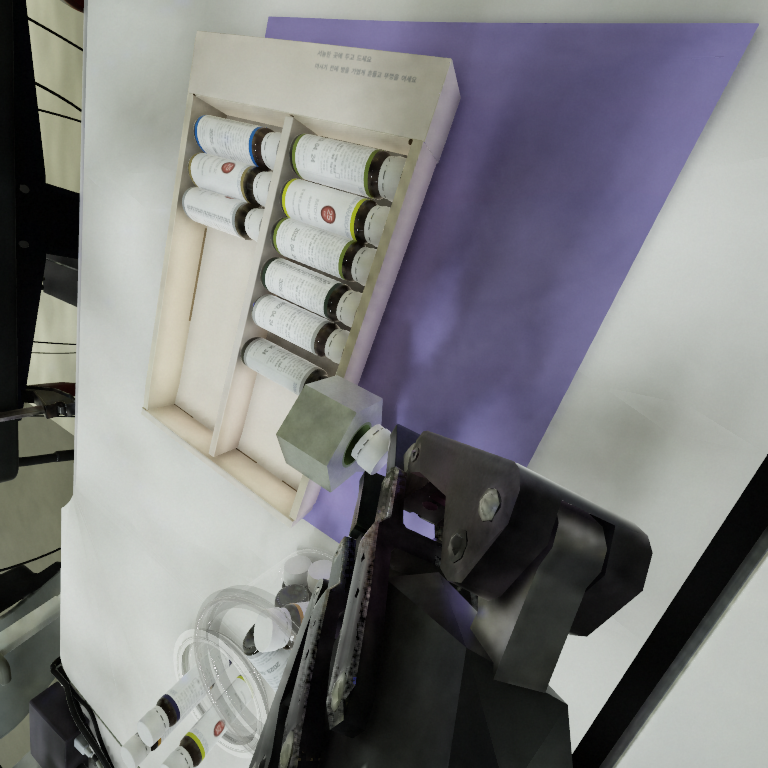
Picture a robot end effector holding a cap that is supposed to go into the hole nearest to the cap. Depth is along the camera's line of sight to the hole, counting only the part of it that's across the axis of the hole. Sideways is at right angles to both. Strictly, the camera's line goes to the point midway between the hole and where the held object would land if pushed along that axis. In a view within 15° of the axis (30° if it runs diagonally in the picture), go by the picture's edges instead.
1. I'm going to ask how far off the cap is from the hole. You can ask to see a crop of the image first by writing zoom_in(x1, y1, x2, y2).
zoom_in(310, 390, 410, 490)
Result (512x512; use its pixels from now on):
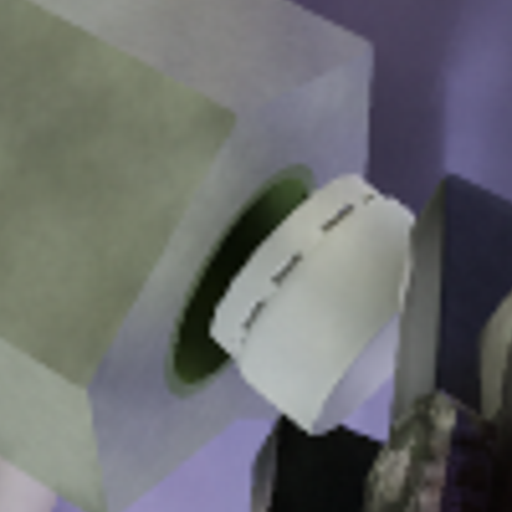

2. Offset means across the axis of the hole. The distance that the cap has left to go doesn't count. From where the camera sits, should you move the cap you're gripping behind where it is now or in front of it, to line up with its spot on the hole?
Behind

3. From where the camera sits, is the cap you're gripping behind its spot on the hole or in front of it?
In front
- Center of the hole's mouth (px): (244, 280)
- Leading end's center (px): (286, 256)
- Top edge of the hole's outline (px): (301, 180)
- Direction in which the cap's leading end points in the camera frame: [-0.74, -0.60, 0.30]
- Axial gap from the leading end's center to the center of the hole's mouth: 4 mm
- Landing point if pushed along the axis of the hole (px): (253, 238)
